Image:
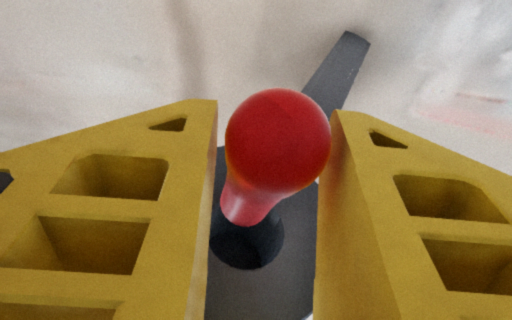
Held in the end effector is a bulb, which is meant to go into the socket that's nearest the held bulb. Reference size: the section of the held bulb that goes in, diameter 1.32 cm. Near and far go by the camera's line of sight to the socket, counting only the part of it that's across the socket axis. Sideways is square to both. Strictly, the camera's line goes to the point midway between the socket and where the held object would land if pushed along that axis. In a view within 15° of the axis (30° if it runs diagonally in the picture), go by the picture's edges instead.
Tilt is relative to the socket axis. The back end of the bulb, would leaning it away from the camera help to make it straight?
Yes
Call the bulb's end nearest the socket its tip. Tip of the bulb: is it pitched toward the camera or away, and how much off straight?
Away, 8°
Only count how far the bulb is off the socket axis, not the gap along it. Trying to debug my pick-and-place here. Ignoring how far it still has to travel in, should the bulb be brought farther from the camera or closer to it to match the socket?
Closer
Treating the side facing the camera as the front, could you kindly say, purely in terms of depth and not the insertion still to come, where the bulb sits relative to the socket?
Behind it
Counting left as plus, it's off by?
3 mm
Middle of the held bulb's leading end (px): (244, 203)
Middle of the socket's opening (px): (245, 230)
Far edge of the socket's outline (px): (259, 197)
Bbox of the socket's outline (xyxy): [205, 194, 284, 269]
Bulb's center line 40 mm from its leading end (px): (289, 120)
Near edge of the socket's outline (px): (229, 266)
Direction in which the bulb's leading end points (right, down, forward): [-0.17, 0.36, 0.92]
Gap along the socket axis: 6 mm
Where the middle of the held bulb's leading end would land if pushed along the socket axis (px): (240, 213)
